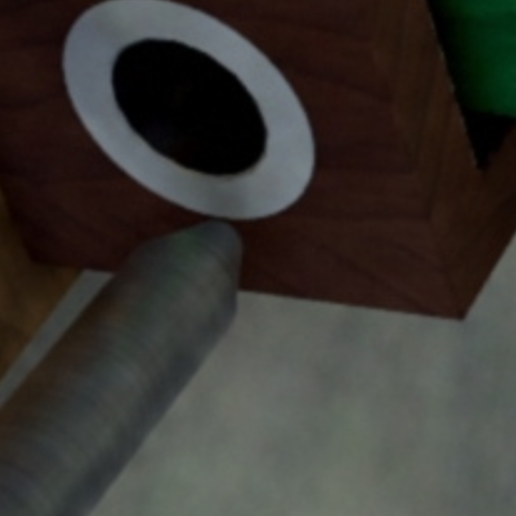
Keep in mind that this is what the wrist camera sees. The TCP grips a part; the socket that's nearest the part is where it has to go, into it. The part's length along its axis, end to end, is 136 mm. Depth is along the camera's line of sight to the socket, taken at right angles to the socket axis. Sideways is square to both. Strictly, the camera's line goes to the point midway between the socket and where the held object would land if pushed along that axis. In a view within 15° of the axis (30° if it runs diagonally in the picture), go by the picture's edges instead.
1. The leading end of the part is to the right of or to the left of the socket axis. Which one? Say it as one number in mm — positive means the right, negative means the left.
7.8

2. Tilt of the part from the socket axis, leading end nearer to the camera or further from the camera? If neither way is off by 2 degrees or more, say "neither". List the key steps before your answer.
If it were straight, the part would be seen about 54° from end-on
It's seen about 38° from end-on
Its tail end leans 54 - 38 = 16° nearer to the camera, so its leading end points further from the camera
Answer: Further

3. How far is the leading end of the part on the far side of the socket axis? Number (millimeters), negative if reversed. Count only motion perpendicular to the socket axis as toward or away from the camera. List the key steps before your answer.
Leading end at (221, 239), socket at (187, 108)
Gap along the axis ≈ 3.2 mm
Pushed straight in, it lands at (240, 212)
Its miss has a component of 52.5 px further from the camera
Scale that way ≈ 8.14 px/mm
Offset = 52.5 / 8.14 = 6.4 mm
Answer: 6.4
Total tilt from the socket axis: 16 degrees
